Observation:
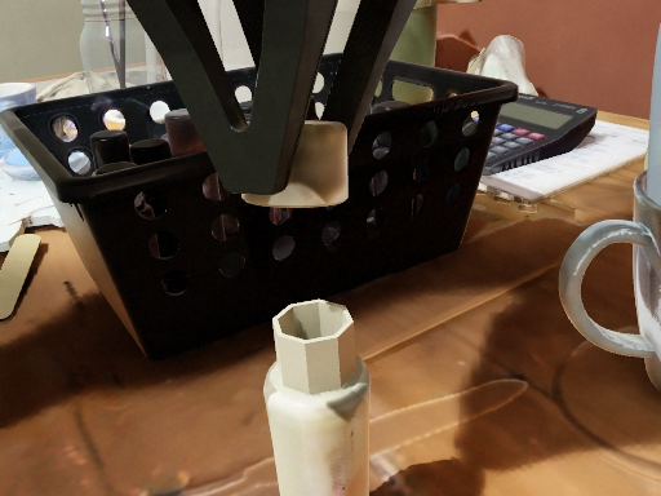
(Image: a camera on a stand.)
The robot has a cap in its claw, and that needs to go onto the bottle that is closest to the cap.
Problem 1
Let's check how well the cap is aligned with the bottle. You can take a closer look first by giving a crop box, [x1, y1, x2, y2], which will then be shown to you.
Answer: [150, 150, 460, 460]
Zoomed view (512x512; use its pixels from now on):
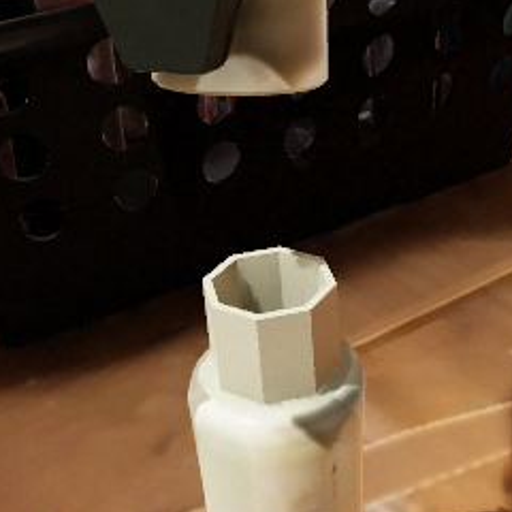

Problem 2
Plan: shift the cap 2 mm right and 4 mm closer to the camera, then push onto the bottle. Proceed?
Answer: No. Tilt the cap's top 5° left and 14° closer to the camera, pivoting on its bottom. Then make that move, and slide it straight on.

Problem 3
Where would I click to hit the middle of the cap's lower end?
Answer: (240, 84)

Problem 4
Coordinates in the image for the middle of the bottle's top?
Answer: (269, 281)

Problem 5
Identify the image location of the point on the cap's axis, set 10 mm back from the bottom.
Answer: (240, 19)

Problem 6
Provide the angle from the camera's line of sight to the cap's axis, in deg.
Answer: 83°

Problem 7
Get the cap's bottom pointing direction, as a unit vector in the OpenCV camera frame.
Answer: [0.00, 0.98, 0.20]

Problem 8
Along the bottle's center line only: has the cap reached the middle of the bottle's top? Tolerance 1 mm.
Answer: no

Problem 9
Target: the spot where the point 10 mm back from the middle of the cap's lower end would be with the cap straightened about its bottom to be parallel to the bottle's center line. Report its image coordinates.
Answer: (235, 22)

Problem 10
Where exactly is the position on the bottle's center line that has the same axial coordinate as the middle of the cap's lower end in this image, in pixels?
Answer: (253, 91)

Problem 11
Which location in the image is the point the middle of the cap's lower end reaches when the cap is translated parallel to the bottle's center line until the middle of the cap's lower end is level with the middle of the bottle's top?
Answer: (257, 271)
